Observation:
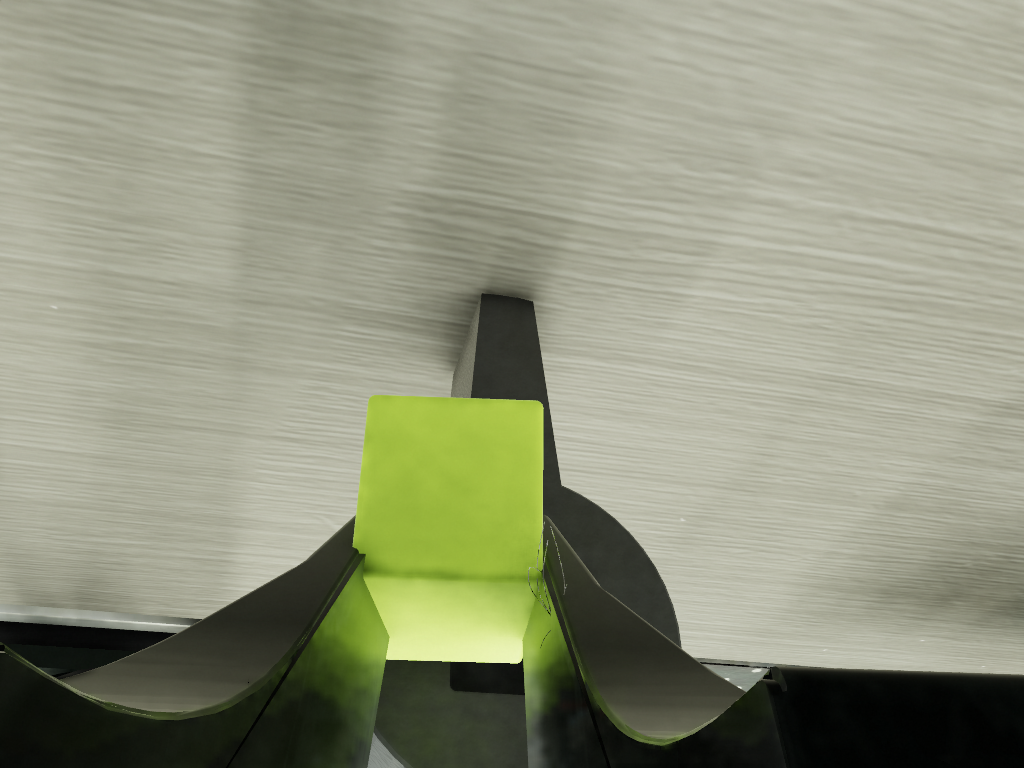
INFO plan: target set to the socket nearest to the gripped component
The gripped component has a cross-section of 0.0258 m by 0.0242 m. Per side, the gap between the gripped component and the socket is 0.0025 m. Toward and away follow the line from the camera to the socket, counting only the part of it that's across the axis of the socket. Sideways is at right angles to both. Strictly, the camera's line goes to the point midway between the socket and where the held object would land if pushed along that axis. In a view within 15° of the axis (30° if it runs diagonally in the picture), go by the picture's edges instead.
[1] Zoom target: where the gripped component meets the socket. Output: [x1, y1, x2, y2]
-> [130, 238, 660, 768]
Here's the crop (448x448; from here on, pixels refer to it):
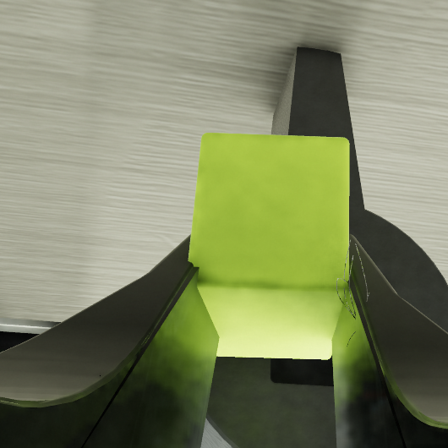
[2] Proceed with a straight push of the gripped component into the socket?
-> Not yet. Swing the gripped component's rear end 7 degrees right and 14 degrees farther from the camera, pivoting on its leading end. Move the gripped component 14 mm right and 16 mm farther from the camera. Then guide it straight in.
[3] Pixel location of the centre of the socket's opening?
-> [327, 325]
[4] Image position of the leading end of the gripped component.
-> [275, 296]
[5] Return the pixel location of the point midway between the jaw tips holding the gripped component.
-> [275, 220]
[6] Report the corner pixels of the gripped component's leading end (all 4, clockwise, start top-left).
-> [223, 237], [333, 240], [331, 360], [213, 357]
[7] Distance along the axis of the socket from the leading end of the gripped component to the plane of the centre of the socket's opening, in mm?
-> 29 mm
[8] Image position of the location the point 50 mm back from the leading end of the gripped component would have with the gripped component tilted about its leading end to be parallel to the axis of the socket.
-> [340, 170]
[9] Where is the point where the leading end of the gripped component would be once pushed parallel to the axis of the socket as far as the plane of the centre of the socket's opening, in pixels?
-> [250, 346]
